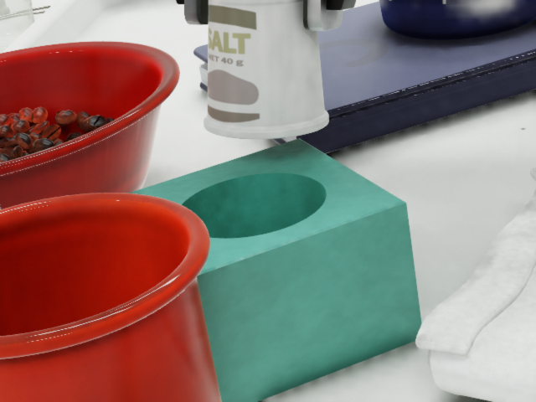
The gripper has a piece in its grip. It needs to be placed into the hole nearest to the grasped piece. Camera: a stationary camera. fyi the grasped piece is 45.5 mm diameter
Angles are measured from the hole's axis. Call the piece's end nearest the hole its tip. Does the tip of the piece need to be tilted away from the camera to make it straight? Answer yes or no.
yes

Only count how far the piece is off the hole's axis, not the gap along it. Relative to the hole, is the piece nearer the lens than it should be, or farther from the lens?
Farther

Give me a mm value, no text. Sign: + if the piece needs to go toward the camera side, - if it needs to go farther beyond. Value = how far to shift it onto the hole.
43.5

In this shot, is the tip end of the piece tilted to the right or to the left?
It's tilted to the left.

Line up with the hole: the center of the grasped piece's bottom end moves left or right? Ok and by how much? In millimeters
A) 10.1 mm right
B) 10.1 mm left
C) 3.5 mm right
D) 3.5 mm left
B

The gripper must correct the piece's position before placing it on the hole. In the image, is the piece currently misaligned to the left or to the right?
To the right

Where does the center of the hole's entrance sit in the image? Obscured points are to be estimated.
[251, 204]

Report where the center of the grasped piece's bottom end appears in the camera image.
[266, 123]

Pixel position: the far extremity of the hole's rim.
[246, 175]

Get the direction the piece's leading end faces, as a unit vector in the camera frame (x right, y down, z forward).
[0.04, 0.96, 0.29]

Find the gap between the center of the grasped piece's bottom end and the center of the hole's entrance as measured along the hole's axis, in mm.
11.4 mm

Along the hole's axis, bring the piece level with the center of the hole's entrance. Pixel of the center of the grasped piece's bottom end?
[271, 152]
